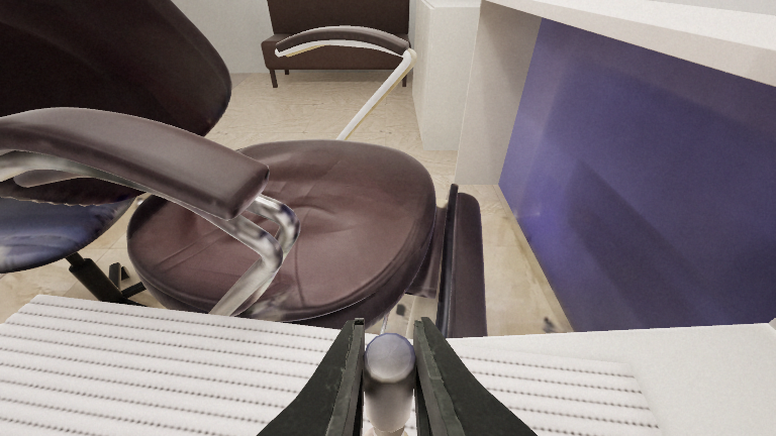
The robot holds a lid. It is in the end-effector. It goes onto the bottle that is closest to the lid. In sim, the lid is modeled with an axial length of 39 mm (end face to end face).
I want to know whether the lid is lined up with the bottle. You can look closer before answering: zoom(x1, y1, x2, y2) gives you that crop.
zoom(330, 316, 450, 436)
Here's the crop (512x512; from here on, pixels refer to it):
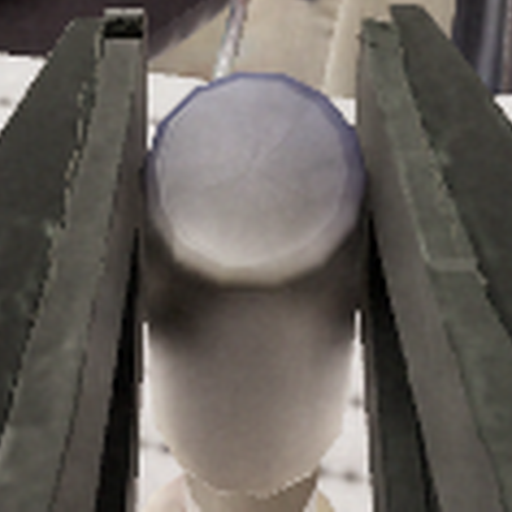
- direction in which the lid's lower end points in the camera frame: [-0.01, 0.75, 0.66]
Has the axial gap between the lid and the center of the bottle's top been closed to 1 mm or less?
no
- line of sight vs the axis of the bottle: 18°
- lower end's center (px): [249, 387]
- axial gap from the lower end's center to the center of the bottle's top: 14.0 mm
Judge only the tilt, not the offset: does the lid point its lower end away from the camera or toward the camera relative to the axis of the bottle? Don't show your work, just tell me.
away
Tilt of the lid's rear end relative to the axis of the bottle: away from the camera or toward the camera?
toward
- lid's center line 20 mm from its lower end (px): [252, 288]
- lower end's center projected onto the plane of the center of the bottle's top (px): [249, 453]
